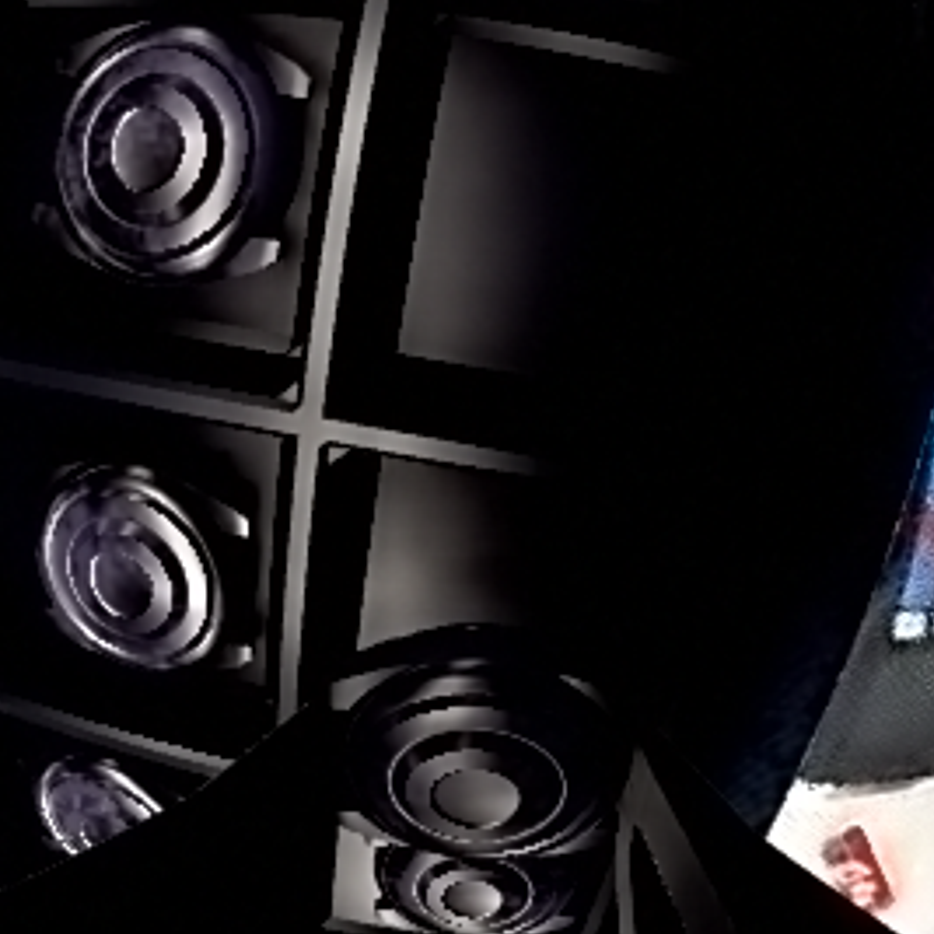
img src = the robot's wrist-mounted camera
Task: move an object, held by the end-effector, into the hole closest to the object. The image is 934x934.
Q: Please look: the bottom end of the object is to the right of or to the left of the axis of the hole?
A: left
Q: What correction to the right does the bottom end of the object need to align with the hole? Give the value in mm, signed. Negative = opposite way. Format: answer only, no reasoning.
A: +7.2
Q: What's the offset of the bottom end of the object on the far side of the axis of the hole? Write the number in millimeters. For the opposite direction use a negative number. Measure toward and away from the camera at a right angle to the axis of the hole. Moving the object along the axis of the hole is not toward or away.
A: +3.2
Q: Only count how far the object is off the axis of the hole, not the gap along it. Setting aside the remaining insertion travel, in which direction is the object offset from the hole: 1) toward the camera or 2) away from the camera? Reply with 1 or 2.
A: 2
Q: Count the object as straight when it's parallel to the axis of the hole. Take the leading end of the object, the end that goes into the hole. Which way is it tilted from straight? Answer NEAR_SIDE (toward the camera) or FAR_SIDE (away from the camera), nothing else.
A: NEAR_SIDE
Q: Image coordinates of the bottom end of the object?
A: [481, 731]
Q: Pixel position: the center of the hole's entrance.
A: [533, 675]
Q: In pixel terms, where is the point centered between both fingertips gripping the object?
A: [480, 743]
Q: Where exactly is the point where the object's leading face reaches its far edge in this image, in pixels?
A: [484, 821]
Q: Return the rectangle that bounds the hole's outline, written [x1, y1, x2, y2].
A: [293, 441, 811, 836]
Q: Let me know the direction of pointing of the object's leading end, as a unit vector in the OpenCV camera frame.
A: [0.03, -0.36, 0.93]
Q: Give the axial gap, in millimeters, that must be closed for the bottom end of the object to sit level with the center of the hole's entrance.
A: 9.4 mm
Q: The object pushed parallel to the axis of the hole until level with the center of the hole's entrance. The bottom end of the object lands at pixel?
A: [483, 693]
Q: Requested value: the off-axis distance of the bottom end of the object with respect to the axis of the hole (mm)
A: 7.9 mm
